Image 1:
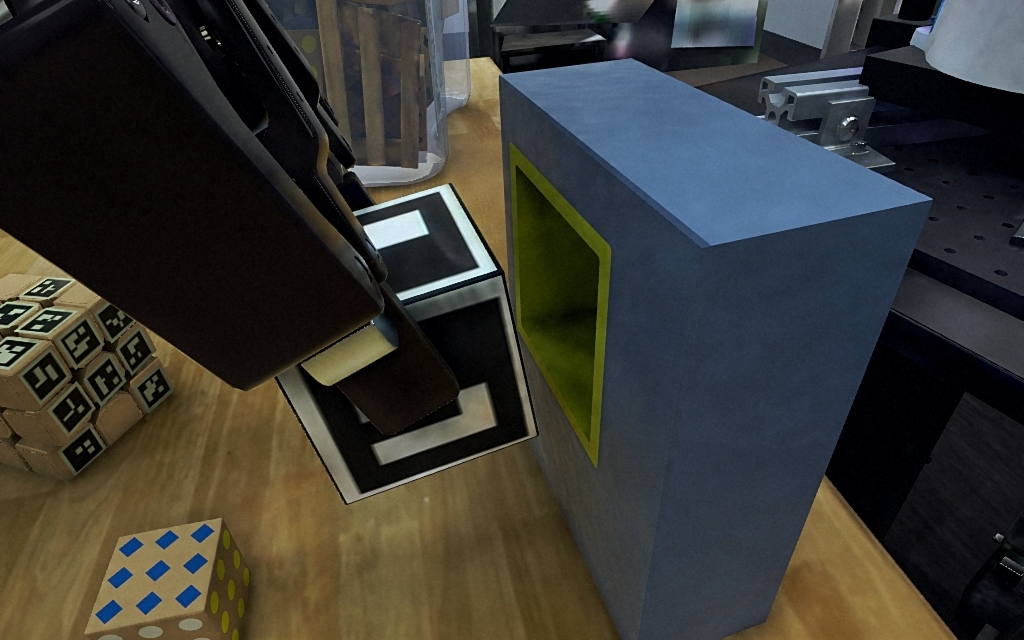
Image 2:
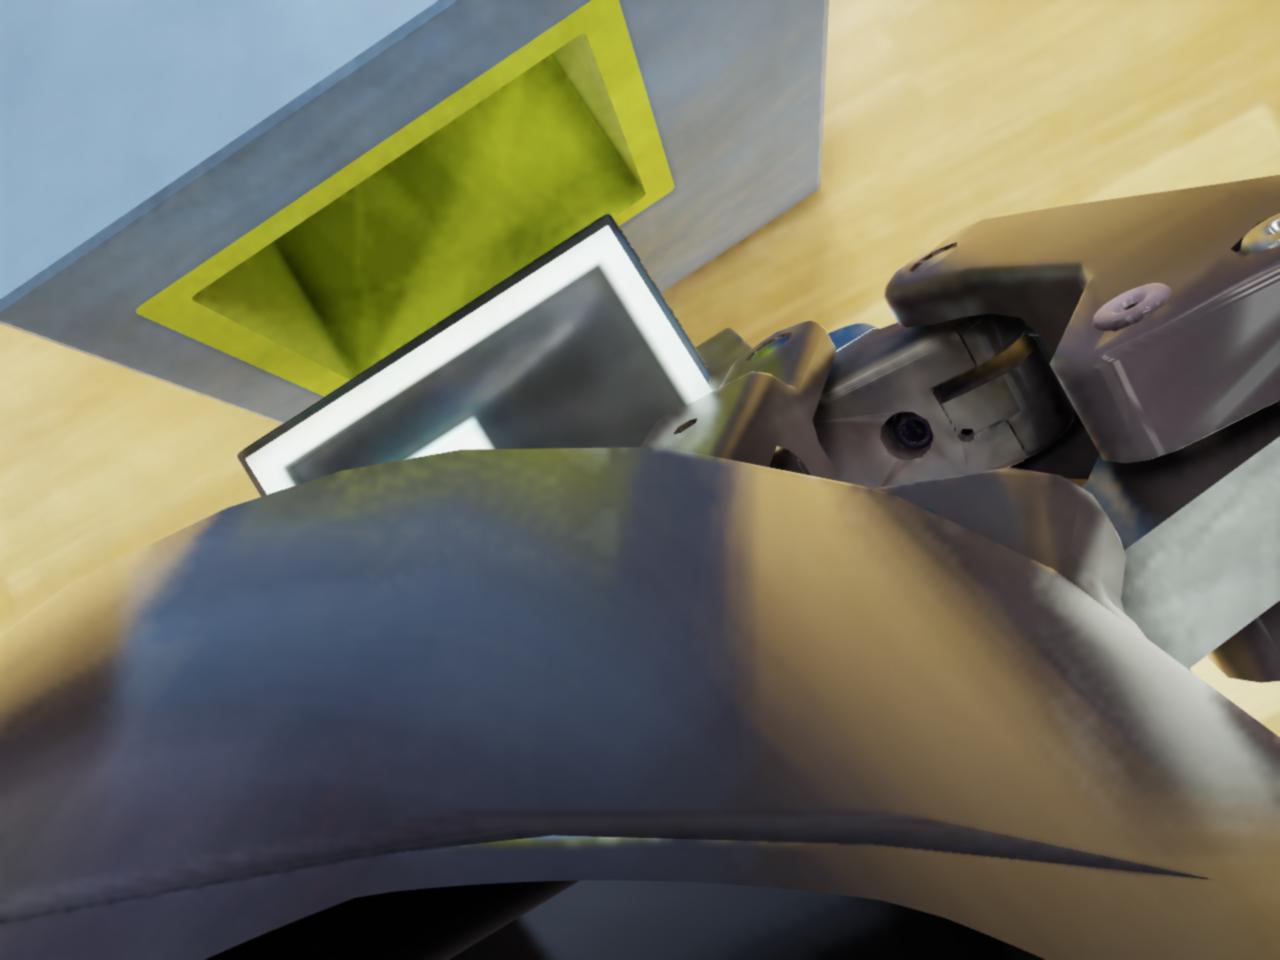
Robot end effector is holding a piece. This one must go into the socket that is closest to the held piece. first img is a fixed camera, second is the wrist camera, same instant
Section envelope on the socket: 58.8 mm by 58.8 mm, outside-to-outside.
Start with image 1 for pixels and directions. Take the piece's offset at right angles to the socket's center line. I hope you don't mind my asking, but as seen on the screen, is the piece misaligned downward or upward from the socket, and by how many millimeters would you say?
Upward, 2 mm
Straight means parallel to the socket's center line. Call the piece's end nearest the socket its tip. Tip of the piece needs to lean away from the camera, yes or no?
Yes
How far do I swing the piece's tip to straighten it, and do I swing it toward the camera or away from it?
5°, away from the camera
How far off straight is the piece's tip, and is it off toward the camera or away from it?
5°, toward the camera
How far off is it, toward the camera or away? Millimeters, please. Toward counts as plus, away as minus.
-8 mm
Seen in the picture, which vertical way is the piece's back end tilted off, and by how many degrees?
Down, 6°
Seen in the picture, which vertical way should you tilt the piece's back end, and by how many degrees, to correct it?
Up, 6°
